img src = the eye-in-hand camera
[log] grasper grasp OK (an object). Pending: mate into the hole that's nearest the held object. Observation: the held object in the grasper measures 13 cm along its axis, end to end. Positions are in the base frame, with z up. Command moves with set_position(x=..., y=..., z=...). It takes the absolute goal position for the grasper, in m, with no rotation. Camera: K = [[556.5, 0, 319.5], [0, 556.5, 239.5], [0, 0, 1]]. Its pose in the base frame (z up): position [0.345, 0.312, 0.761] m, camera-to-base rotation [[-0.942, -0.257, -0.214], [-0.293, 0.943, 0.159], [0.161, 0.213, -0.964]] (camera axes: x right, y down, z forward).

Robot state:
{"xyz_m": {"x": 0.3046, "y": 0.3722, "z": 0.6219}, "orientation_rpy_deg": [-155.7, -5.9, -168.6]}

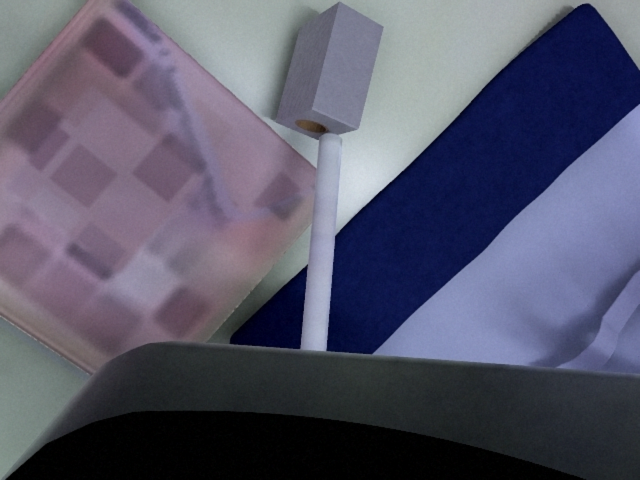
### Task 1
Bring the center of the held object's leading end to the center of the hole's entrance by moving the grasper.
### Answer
set_position(x=0.3104, y=0.3710, z=0.6158)
